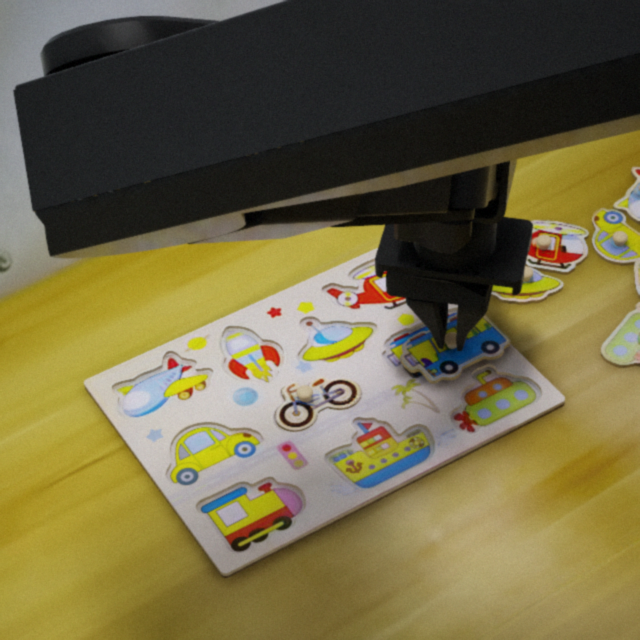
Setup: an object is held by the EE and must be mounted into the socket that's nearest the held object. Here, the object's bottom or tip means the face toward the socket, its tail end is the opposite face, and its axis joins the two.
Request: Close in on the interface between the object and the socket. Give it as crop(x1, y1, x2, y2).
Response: crop(340, 240, 580, 480)
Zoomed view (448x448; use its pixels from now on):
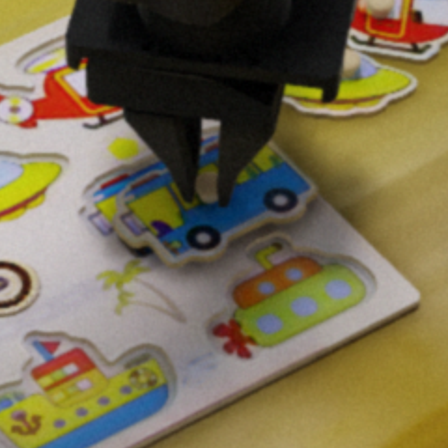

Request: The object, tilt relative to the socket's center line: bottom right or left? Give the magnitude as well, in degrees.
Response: Right, 0.1°

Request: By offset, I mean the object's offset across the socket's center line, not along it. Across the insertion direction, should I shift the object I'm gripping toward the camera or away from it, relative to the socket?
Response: I should shift it away from the camera.

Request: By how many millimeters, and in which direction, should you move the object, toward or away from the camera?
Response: 7.9 mm away from the camera

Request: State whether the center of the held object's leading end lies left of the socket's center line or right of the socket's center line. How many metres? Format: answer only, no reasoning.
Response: Right, 0.0129 m

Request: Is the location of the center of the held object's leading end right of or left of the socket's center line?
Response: Right

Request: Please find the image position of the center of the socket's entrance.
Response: [177, 193]

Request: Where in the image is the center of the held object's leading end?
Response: [209, 204]

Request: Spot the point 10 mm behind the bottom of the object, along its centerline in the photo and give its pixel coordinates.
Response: [210, 186]

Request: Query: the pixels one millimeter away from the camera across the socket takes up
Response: 1.8

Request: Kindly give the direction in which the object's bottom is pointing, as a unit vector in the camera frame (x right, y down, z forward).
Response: [0.05, 0.70, 0.71]

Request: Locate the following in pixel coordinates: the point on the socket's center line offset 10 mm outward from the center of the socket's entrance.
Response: [177, 176]

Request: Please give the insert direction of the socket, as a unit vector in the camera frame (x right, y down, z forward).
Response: [0.05, 0.70, 0.72]

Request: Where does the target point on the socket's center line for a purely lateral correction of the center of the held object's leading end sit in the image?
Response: [177, 189]

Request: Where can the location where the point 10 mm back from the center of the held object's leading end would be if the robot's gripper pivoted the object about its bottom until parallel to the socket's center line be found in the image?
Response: [210, 186]
